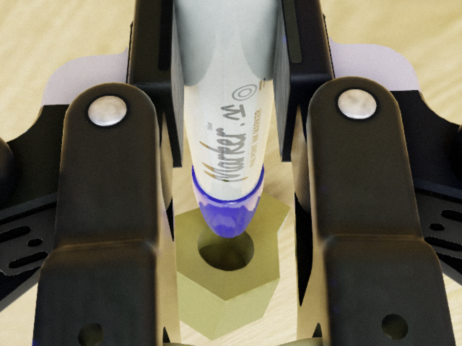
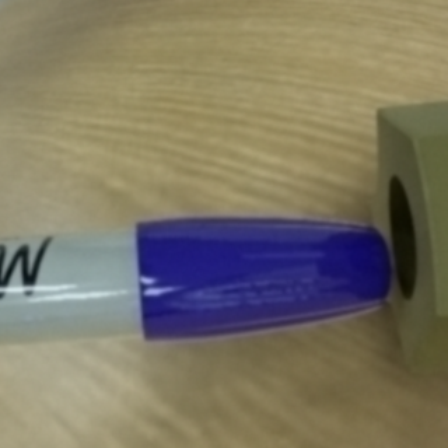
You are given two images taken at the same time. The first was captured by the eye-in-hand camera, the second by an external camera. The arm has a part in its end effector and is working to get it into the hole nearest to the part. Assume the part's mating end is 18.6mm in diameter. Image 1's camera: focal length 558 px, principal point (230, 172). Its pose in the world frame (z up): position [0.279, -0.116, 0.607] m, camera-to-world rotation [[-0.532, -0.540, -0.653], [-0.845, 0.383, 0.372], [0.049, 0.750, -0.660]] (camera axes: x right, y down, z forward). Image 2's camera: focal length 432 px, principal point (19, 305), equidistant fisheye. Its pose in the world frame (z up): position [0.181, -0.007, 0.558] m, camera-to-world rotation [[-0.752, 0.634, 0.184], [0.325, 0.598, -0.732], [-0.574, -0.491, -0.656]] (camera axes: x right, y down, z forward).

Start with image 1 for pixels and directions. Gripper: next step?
Swing the part's tail end 5 degrees right and 21 degrees away from the camera, pivoting on its leading end. Move the part 2.0 mm right and 8.3 mm towards the camera. Then slide it straight in.
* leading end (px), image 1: (228, 218)
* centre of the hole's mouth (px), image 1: (226, 245)
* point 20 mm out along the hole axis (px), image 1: (236, 212)
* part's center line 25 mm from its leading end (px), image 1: (228, 193)
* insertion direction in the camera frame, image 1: [-0.17, 0.66, 0.73]
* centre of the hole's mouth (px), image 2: (401, 237)
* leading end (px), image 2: (371, 267)
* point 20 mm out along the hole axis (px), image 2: (294, 248)
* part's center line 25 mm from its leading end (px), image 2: (249, 275)
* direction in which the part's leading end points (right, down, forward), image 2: [0.95, -0.06, -0.30]
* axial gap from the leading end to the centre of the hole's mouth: 5.2 mm
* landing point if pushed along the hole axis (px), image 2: (397, 265)
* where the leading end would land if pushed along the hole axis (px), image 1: (225, 226)
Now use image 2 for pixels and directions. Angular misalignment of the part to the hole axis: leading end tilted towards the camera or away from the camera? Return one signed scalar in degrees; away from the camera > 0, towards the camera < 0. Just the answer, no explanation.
21
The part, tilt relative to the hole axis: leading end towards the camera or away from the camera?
away
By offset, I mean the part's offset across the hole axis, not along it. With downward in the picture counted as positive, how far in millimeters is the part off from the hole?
+4.6 mm
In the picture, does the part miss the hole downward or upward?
It misses downward in the picture.
